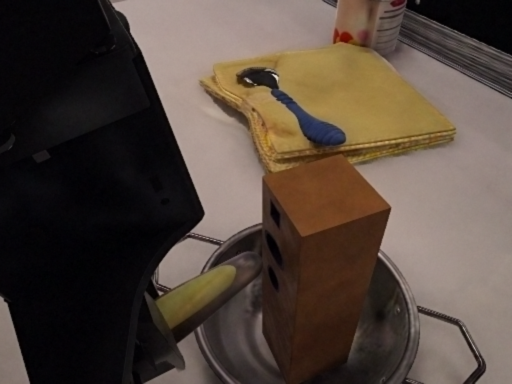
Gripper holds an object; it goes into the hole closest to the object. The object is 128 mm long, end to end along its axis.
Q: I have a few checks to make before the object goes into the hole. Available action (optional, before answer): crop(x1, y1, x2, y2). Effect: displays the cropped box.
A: crop(150, 180, 320, 350)
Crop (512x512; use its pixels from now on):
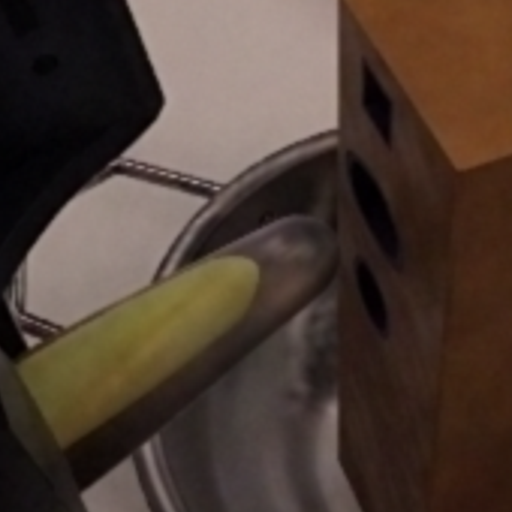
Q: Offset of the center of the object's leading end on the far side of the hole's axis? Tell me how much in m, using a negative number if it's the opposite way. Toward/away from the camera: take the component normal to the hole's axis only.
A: 0.0016
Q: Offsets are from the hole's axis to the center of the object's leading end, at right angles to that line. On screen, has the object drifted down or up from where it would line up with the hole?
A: Down
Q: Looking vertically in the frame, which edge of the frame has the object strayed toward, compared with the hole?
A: The bottom edge
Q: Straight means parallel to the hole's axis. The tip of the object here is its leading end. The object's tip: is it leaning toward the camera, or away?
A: toward
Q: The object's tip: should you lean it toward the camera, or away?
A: away
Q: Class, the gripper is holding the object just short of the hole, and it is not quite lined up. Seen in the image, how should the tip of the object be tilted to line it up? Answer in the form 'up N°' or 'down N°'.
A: down 13.6°
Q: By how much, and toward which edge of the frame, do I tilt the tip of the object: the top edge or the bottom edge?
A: 13.6° toward the bottom edge
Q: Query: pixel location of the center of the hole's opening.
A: (373, 208)
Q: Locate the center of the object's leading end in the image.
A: (336, 233)
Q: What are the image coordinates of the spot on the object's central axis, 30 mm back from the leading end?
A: (117, 371)
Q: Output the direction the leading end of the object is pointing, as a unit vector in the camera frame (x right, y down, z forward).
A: [0.85, -0.53, 0.02]
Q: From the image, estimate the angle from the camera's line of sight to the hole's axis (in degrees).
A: 73.9 deg
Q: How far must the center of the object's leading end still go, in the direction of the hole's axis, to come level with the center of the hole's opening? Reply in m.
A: 0.0049 m
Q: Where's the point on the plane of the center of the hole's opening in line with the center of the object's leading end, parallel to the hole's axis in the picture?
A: (374, 220)
